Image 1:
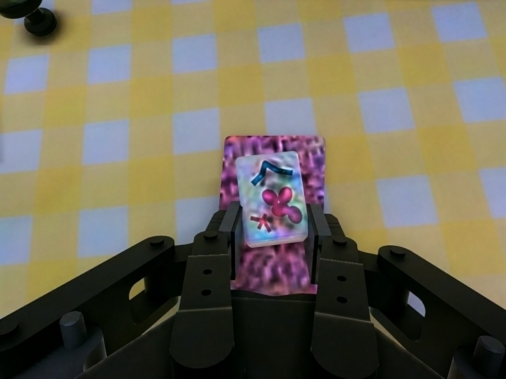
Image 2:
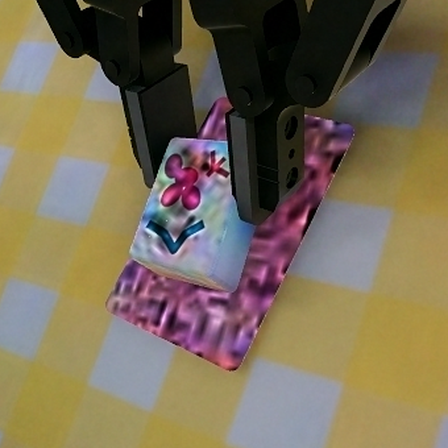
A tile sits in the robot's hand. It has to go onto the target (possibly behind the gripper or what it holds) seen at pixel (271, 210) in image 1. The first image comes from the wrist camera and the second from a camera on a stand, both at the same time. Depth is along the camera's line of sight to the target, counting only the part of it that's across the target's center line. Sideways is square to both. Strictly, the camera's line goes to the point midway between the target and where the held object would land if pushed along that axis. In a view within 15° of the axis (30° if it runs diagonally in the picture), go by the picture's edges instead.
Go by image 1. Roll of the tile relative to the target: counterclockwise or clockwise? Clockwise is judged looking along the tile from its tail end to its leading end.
Counterclockwise
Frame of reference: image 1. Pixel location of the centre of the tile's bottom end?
(271, 204)
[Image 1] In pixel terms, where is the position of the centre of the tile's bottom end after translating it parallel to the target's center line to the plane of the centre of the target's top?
(271, 206)
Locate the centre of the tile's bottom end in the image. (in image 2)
(215, 225)
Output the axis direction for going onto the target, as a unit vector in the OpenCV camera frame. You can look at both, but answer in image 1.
[0.06, 0.26, 0.96]
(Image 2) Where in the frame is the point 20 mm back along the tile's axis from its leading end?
(188, 201)
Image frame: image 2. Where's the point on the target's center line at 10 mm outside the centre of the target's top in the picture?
(210, 210)
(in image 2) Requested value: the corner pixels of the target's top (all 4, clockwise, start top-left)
(214, 92), (358, 126), (234, 379), (102, 308)
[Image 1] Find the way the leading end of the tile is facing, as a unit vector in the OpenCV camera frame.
[0.06, 0.27, 0.96]
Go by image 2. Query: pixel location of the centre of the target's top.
(223, 222)
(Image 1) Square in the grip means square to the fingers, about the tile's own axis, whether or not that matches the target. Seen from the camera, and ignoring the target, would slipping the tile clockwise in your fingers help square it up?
Yes
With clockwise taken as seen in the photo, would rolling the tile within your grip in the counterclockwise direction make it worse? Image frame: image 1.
Yes
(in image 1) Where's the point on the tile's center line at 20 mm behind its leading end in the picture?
(271, 195)
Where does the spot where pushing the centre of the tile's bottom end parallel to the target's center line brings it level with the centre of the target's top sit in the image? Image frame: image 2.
(220, 228)
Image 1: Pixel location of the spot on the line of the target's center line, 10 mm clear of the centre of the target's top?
(271, 206)
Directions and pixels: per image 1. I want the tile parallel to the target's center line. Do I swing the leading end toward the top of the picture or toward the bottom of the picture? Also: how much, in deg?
0°
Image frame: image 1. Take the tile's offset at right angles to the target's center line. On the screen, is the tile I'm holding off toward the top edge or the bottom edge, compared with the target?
top
